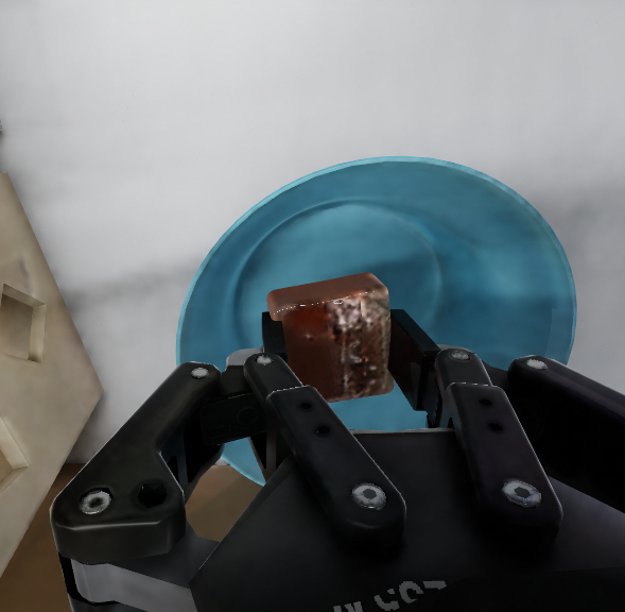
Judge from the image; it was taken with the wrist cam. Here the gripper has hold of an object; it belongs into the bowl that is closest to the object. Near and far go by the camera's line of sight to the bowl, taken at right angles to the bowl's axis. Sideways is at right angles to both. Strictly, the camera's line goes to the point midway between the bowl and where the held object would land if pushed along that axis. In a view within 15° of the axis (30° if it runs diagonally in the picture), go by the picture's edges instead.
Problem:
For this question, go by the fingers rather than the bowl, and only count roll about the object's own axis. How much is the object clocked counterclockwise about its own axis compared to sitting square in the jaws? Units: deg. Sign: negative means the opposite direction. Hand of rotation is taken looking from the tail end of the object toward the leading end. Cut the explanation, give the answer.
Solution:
+9
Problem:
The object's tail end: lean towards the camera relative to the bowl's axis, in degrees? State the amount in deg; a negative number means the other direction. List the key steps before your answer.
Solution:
Leading end at (324, 333)
10 mm back along its center line: (328, 343)
If it were straight, that would be at (328, 344)
The difference has a component of 1.4 px closer to the camera
At about 2.3 px/mm, that's 1.4 / 2.3 = 0.6 mm
Its tail end leans asin(0.6 / 10) = 3° that way, so its leading end points farther from the camera
Final answer: +3
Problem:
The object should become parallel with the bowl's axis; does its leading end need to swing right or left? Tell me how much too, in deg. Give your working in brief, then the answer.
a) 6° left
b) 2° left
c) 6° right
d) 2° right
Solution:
Leading end at (324, 333)
10 mm back along its center line: (328, 343)
If it were straight, that would be at (328, 344)
The difference has a component of 0.9 px right
At about 2.63 px/mm, that's 0.9 / 2.63 = 0.3 mm
Its tail end leans asin(0.3 / 10) = 2° that way, so its leading end points left
Final answer: d
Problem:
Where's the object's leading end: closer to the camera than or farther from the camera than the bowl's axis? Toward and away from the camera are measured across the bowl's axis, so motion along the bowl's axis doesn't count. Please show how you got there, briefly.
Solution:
Leading end at (324, 333), bowl at (370, 361)
Gap along the axis ≈ 13.3 mm
Pushed straight in, it lands at (319, 320)
Its miss has a component of 57.7 px closer to the camera
Scale that way ≈ 1.99 px/mm
Offset = 57.7 / 1.99 = 29.0 mm
Final answer: Closer
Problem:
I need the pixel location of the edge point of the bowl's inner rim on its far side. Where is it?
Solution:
(427, 492)
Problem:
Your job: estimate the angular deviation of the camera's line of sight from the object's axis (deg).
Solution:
24°
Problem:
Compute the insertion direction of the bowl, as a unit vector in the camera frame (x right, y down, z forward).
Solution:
[0.01, -0.38, 0.92]
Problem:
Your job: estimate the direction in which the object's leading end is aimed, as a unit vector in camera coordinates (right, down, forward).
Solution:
[0.01, -0.32, 0.95]
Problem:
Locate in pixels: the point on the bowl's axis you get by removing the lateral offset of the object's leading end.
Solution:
(379, 376)
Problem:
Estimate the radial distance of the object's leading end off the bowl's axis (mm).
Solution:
31.7 mm
